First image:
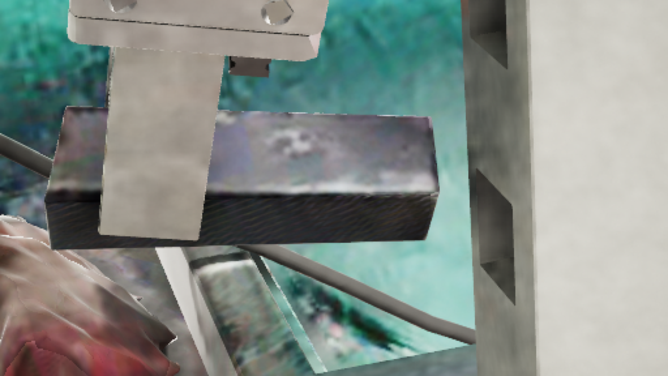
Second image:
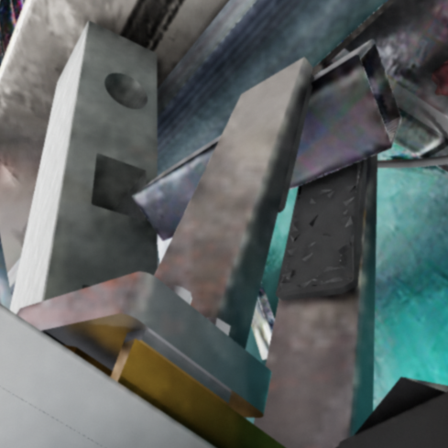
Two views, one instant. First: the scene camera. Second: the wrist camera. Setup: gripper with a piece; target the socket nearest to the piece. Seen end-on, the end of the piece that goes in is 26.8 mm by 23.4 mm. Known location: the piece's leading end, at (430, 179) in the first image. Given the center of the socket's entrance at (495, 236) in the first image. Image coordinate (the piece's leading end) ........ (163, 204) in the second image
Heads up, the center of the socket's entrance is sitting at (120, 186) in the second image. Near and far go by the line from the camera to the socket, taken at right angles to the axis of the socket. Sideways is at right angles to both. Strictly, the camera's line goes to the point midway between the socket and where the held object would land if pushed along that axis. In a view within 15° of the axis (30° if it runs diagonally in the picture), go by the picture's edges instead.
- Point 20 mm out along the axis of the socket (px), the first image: (418, 251)
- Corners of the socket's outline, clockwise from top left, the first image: (475, 166), (512, 205), (515, 307), (479, 264)
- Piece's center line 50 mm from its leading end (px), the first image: (229, 178)
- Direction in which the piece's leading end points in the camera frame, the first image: [1.00, 0.00, 0.09]
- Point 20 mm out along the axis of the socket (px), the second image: (142, 158)
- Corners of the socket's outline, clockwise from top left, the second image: (96, 152), (146, 170), (145, 221), (91, 204)
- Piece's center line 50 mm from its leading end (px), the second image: (263, 152)
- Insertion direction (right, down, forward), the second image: [-0.52, 0.55, 0.66]
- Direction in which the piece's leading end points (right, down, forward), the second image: [-0.69, 0.38, 0.62]
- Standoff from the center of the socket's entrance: 11 mm
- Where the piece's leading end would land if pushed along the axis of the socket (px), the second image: (150, 218)
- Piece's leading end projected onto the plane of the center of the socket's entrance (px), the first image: (472, 171)
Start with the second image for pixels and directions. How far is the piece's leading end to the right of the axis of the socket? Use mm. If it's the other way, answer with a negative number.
18
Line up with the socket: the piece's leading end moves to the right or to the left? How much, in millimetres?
Left, 18 mm
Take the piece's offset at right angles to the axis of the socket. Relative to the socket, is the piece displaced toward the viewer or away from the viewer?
Toward the viewer
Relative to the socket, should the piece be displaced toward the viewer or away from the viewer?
Away from the viewer
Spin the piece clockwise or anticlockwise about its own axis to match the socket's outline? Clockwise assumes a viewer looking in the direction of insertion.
Anticlockwise
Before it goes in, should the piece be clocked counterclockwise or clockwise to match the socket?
counterclockwise
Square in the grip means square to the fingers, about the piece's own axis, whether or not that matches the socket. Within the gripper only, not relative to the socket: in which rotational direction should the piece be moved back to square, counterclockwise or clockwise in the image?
Counterclockwise
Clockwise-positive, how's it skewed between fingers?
+21.0°
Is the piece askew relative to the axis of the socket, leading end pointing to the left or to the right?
Left
